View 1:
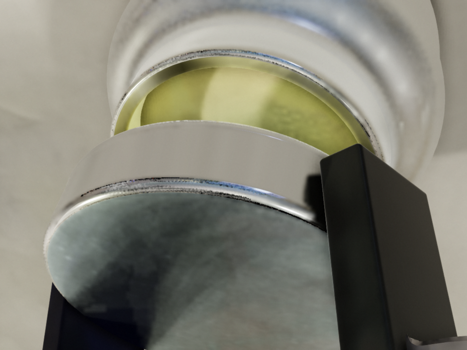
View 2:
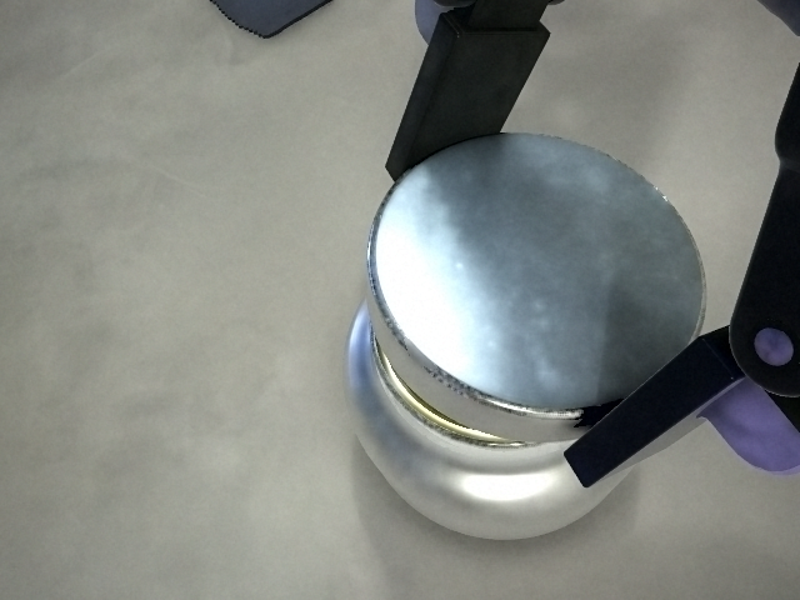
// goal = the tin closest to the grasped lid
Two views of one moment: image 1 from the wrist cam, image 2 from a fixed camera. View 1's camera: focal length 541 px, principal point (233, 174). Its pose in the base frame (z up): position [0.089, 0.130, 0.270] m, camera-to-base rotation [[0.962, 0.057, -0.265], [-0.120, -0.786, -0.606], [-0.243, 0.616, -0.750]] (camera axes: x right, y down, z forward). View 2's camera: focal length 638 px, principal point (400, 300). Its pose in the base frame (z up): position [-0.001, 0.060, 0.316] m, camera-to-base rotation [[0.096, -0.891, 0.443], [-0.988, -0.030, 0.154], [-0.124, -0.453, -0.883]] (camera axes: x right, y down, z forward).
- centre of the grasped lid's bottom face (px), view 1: (226, 239)
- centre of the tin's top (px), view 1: (240, 180)
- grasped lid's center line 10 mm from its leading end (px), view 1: (217, 284)
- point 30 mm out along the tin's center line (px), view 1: (197, 293)
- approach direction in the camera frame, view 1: [0.24, -0.62, 0.75]
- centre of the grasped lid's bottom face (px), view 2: (522, 291)
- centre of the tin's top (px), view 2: (498, 316)
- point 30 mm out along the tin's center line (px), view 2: (501, 245)
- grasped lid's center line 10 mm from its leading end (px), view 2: (533, 264)
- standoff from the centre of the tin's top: 12.8 mm
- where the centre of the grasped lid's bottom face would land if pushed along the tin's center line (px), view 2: (519, 318)
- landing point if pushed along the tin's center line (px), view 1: (241, 197)
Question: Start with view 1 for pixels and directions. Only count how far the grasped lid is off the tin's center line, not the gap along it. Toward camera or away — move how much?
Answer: 4.4 mm toward the camera.
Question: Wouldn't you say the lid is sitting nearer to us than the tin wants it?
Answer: No
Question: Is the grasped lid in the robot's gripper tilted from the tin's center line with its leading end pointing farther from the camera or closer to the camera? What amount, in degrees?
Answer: closer, 8°
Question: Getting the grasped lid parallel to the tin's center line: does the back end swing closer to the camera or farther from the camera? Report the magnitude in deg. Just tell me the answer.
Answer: closer, 8°
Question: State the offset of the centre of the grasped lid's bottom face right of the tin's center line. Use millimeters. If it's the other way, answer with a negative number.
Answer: +1.4
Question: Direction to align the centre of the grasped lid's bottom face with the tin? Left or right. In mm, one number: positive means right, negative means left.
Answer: -1.4
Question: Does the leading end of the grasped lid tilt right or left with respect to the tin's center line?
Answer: left
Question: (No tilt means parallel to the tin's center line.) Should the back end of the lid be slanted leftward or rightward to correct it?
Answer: It should be slanted leftward.
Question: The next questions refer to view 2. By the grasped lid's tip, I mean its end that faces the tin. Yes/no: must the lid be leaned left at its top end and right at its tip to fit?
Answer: yes
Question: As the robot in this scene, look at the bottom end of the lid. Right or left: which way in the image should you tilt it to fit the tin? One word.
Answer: right
